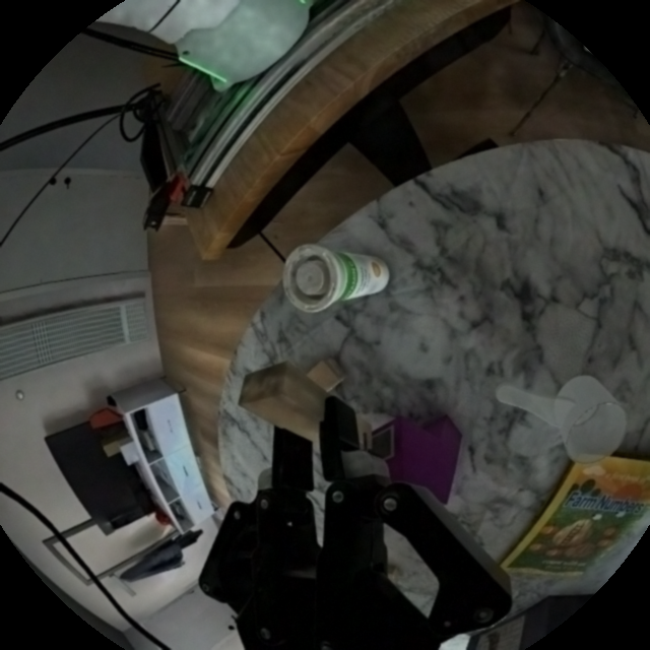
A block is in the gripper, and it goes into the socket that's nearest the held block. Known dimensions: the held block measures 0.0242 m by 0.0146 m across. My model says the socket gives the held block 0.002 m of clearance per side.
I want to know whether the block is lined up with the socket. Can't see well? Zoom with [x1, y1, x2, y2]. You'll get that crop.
[180, 310, 420, 550]
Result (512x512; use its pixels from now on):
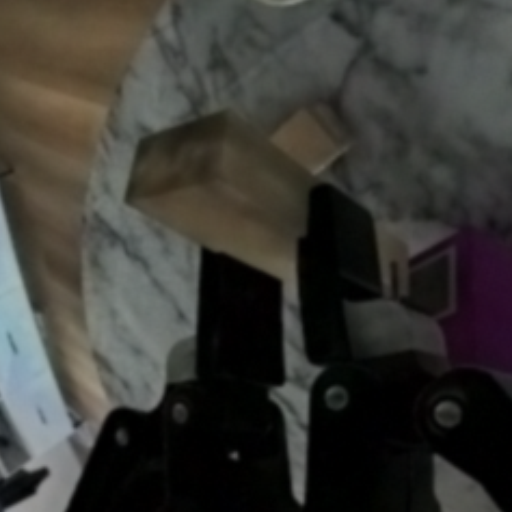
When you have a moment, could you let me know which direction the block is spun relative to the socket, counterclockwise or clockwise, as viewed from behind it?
Clockwise
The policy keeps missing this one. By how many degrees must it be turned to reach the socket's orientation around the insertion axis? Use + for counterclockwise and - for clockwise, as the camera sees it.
5.1°
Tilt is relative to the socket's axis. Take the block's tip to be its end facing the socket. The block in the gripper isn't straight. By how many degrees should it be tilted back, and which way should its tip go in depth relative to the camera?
25.2°, tip toward the camera
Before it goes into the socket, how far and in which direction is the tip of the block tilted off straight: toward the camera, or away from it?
25.2° away from the camera
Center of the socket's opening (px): (412, 297)
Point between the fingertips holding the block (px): (286, 217)
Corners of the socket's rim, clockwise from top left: (381, 287), (448, 252), (449, 309), (376, 339)
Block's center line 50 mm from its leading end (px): (256, 211)
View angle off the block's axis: 32.5°
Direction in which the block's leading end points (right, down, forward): [0.54, 0.59, 0.60]
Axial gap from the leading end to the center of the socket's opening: 16.3 mm
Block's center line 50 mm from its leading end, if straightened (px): (214, 189)
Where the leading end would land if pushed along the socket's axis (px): (410, 297)
